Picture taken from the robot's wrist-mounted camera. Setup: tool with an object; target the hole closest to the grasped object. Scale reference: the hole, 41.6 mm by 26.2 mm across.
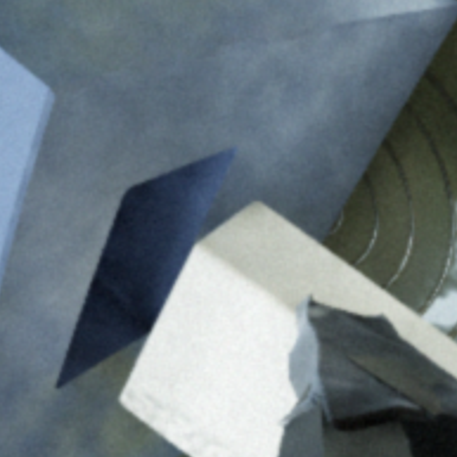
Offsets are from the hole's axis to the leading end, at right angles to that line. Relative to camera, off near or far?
Far

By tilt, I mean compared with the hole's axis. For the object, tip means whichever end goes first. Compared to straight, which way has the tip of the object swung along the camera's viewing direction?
Toward the camera

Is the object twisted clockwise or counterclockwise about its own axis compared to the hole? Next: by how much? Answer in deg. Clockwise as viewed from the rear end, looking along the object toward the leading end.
2.2° clockwise

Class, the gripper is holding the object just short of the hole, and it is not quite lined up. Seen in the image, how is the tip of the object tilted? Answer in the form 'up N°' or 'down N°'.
down 4.4°

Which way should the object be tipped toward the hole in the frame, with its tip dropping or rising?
rising

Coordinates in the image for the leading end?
(183, 301)

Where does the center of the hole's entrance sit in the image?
(142, 270)

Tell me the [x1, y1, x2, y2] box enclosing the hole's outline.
[53, 144, 240, 391]

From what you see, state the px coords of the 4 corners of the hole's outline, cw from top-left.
(125, 189), (240, 144), (155, 328), (53, 391)

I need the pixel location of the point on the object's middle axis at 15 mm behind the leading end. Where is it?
(256, 354)

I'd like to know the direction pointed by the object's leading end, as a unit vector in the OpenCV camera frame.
[-0.81, -0.59, -0.02]

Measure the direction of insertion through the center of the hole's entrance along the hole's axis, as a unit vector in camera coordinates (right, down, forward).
[-0.76, -0.64, 0.10]

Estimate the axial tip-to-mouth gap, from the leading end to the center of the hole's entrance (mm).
5

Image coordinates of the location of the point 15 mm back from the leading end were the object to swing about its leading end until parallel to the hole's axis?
(250, 358)

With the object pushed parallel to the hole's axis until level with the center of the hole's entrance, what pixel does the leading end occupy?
(161, 282)

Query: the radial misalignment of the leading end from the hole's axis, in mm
10
